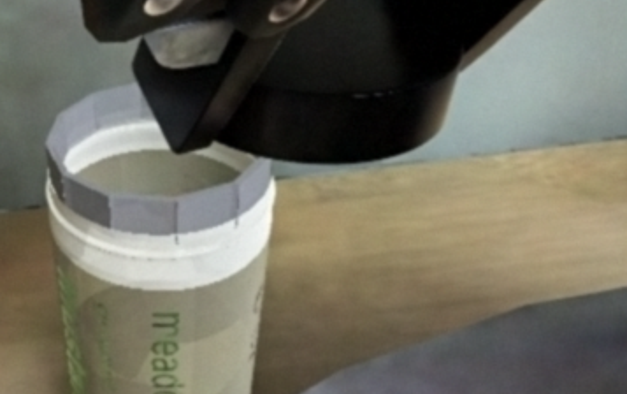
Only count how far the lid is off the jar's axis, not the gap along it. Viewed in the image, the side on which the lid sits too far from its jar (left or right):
Right

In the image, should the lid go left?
Yes

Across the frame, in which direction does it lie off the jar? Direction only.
right

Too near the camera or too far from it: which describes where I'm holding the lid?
Too far from it.

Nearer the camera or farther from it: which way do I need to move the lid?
Nearer the camera.

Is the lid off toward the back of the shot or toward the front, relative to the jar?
Toward the back
